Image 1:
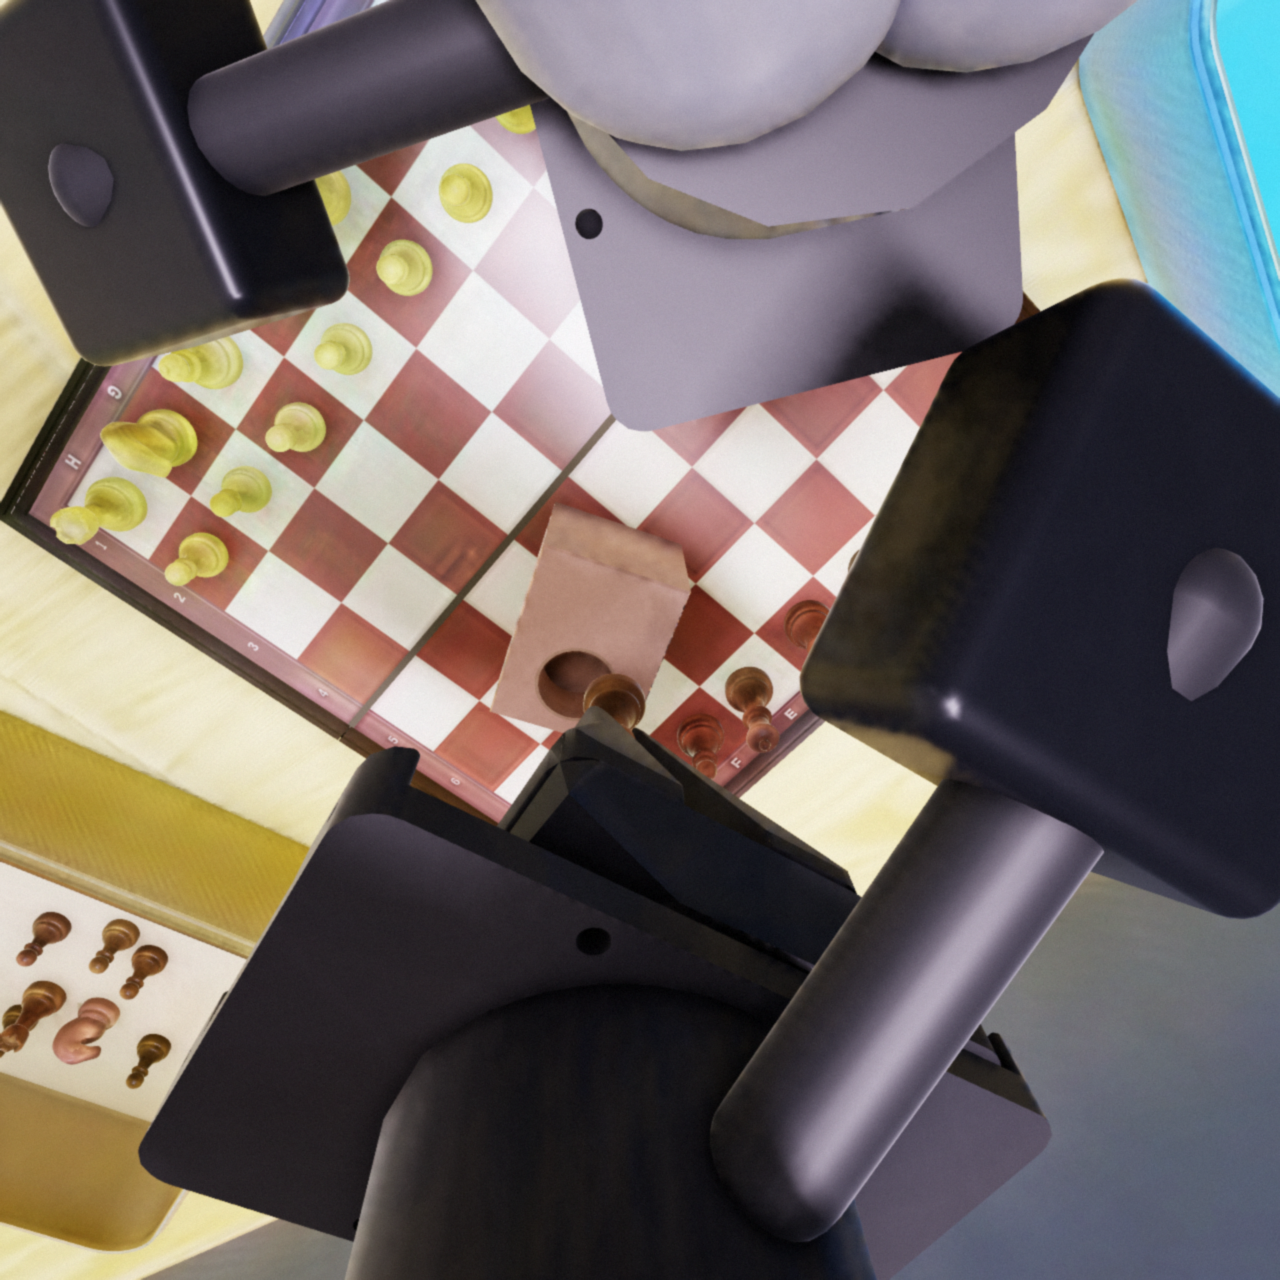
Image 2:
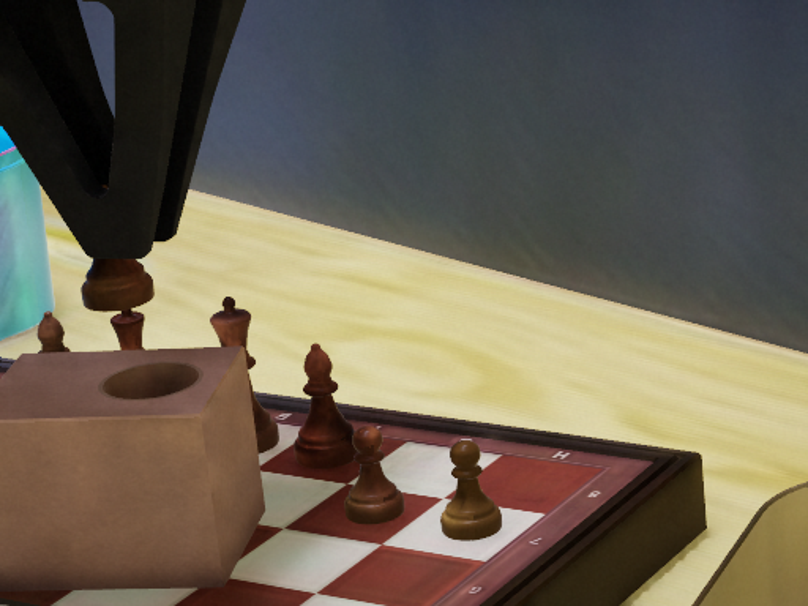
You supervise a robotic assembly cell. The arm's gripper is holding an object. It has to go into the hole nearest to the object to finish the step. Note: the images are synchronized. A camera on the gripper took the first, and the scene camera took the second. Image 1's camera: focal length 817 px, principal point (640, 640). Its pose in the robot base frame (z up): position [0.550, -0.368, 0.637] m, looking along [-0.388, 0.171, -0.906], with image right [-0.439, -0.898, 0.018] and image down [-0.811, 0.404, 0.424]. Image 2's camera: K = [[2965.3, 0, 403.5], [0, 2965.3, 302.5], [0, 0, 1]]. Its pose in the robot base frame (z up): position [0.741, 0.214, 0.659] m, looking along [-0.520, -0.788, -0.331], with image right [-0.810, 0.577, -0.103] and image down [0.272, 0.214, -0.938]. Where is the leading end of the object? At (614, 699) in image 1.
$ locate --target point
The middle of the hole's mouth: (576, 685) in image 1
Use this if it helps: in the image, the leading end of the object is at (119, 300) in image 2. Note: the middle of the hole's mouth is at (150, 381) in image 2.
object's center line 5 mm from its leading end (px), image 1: (614, 709)
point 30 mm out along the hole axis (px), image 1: (569, 744)
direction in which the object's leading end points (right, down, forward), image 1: [-0.04, -0.42, 0.91]
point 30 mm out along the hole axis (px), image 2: (132, 247)
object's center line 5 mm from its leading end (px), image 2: (115, 278)
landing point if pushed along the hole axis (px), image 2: (128, 367)
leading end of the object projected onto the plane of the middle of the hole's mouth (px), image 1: (614, 672)
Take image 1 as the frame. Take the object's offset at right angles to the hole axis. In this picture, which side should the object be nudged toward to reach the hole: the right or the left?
It should be nudged toward the left.
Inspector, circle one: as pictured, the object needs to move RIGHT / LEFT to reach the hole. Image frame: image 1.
Left
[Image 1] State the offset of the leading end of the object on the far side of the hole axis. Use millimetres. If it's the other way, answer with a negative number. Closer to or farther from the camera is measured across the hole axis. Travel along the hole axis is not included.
-5
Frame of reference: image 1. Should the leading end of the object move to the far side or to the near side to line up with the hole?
far side
